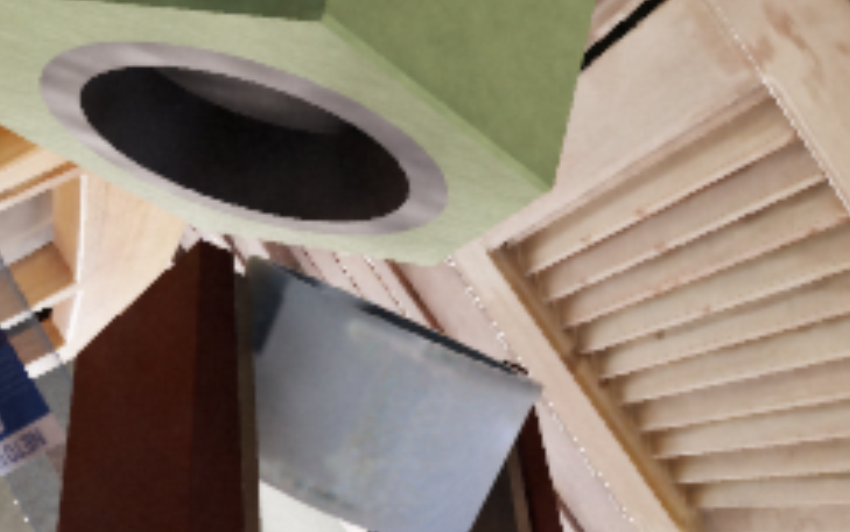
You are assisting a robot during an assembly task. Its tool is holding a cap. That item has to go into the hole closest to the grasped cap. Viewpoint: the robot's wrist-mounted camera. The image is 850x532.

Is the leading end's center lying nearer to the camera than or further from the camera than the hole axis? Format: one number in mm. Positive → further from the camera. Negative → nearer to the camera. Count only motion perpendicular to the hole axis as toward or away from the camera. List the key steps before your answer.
Leading end at [397, 319], hole at [245, 154]
Gap along the axis ≈ 11.8 mm
Pushed straight in, it lands at [425, 206]
Its miss has a component of 3.4 px further from the camera
Scale that way ≈ 3.68 px/mm
Offset = 3.4 / 3.68 = 0.9 mm
=> 0.9

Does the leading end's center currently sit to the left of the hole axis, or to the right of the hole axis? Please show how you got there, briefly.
Leading end at [397, 319], hole at [245, 154]
Gap along the axis ≈ 11.8 mm
Pushed straight in, it lands at [425, 206]
Its miss has a component of 187.3 px to the right
Scale that way ≈ 10.22 px/mm
Offset = 187.3 / 10.22 = 18.3 mm
=> right

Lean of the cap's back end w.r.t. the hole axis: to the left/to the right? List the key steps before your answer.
Leading end at [397, 319]
10 mm back along its center line: [355, 412]
If it were straight, that would be at [373, 418]
The difference has a component of 15.9 px to the left
At about 10.28 px/mm, that's 15.9 / 10.28 = 1.5 mm
Its back end leans asin(1.5 / 10) = 9° that way, so its leading end points to the right
=> left

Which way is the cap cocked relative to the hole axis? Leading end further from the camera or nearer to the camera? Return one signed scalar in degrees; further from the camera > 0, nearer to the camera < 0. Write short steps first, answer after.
If it were straight, the cap would be seen about 75° from end-on
It's seen about 92° from end-on
Its back end leans 92 - 75 = 17° further from the camera, so its leading end points nearer to the camera
=> -17
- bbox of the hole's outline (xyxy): [80, 65, 408, 222]
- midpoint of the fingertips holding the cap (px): [311, 369]
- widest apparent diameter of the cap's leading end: 325 px
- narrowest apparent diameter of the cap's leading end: 14 px
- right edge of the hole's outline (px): [407, 198]
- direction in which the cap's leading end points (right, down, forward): [0.40, -0.90, -0.14]
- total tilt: 20°
